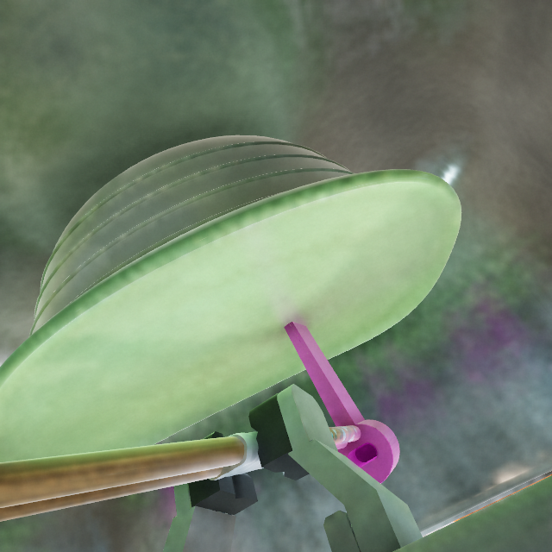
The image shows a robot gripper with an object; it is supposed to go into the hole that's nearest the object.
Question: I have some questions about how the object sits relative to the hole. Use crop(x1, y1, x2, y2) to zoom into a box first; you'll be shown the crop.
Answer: crop(290, 390, 400, 500)
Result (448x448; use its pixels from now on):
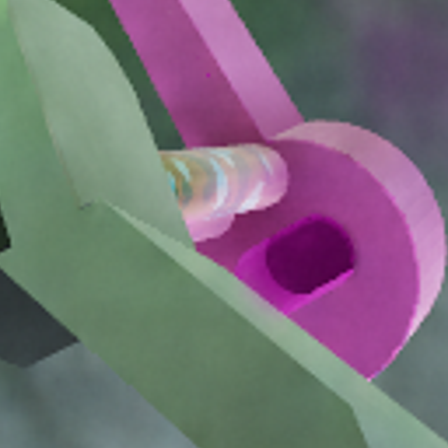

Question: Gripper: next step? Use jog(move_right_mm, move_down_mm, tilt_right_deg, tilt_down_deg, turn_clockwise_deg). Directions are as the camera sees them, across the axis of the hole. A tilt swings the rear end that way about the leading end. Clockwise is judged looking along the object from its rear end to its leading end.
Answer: jog(6.2, 8.2, 2, 4, 0)

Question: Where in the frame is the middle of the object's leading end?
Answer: [236, 190]

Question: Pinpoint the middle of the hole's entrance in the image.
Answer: [294, 266]

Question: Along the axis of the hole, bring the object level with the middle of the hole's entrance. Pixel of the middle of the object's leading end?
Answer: [238, 189]

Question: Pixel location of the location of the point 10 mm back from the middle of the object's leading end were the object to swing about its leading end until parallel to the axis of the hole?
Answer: [215, 201]
